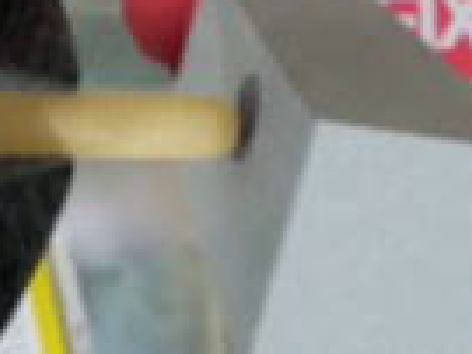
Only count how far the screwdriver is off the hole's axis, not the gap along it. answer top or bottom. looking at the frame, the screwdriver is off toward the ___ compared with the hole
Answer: bottom
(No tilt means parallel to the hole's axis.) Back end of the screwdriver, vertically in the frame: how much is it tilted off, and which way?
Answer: 7°, down
